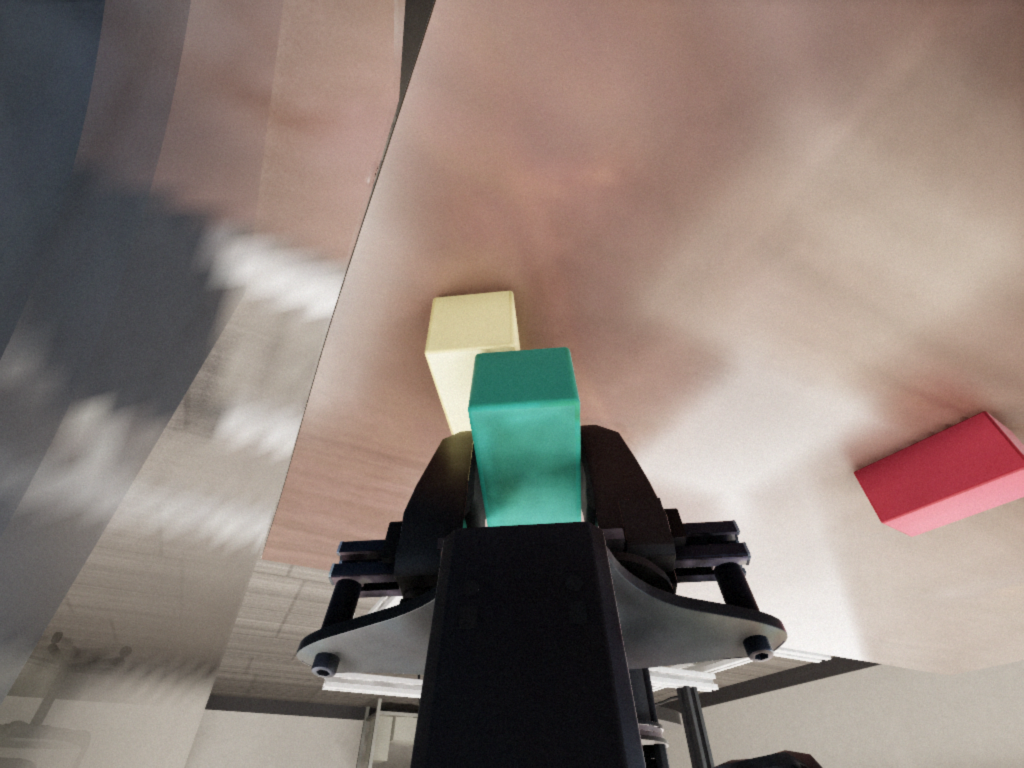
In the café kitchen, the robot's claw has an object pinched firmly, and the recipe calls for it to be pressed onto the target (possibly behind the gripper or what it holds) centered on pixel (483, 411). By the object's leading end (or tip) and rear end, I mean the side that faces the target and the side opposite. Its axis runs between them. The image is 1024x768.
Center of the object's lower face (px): [528, 426]
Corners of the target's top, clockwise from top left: [422, 352], [515, 344], [531, 457], [459, 461]
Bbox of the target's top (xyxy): [422, 344, 531, 461]
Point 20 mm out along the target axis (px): [481, 458]
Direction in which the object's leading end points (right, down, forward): [0.00, -0.55, 0.83]
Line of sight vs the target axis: 50.6 degrees
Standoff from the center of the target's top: 9.0 mm
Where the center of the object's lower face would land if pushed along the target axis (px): [527, 406]
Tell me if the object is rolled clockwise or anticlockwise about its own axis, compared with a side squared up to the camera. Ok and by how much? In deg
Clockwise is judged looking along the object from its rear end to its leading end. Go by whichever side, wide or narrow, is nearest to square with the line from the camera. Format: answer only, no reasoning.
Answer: 1.9 degrees anticlockwise
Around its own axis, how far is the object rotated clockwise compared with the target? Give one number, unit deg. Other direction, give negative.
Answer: +1.2
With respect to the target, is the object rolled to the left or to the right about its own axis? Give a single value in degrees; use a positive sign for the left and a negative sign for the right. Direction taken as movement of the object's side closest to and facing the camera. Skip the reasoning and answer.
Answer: -1.2
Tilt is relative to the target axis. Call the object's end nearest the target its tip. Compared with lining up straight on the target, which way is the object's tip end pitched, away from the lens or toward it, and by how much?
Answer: Away from the lens, 13.8°
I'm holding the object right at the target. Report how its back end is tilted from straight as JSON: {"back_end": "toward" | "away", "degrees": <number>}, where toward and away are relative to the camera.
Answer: {"back_end": "toward", "degrees": 13.8}
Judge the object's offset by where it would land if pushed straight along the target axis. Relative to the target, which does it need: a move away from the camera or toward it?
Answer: away
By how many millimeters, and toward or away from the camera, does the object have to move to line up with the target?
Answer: 2.7 mm away from the camera.
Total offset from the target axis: 15.7 mm
